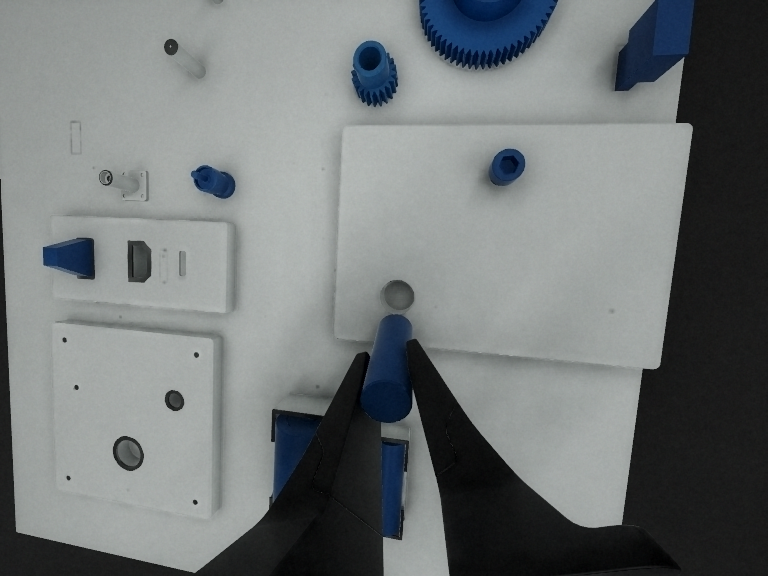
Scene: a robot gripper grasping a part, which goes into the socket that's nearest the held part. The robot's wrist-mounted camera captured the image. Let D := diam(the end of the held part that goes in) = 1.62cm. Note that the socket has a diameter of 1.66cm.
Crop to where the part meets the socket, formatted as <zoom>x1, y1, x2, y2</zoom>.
<zoom>260, 220, 480, 440</zoom>
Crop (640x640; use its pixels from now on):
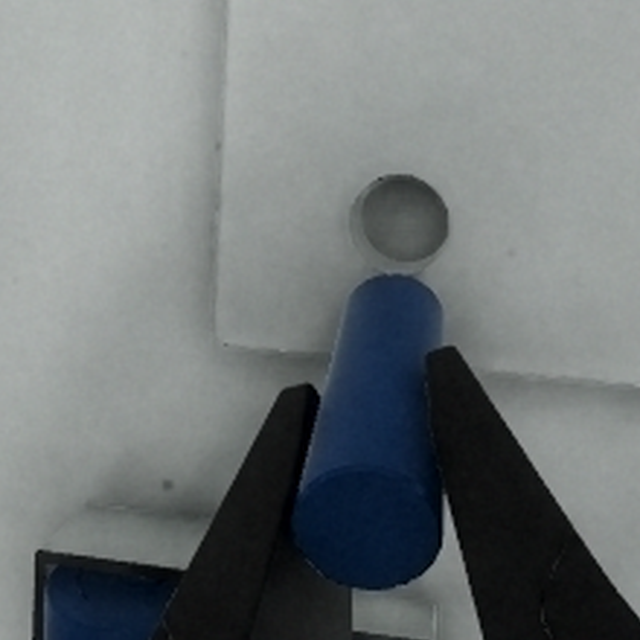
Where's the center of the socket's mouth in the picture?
(398, 224)
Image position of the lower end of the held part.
(393, 318)
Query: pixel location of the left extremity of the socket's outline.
(349, 223)
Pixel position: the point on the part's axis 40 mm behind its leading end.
(372, 472)
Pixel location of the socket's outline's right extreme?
(449, 225)
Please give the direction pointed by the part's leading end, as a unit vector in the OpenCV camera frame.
[0.10, -0.31, 0.94]
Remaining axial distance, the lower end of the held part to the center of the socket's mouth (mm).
Hard to tell when looking along the axis: about 2 to 18 mm. A look from the side would settle it.
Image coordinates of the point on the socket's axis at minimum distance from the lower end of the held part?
(393, 229)
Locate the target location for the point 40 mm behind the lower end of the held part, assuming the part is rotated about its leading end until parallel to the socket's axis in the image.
(355, 391)
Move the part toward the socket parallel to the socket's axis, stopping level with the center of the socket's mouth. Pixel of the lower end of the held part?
(399, 308)
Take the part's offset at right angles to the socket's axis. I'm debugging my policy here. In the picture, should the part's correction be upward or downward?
Upward
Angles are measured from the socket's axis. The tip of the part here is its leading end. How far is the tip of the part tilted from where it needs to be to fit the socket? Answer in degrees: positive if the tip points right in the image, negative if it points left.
-3°
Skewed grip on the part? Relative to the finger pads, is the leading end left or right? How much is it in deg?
Right, 1 degree
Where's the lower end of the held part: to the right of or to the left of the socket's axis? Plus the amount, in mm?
Right, 0.1 mm
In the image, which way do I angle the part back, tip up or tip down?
Tip down
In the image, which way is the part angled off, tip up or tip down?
Tip up
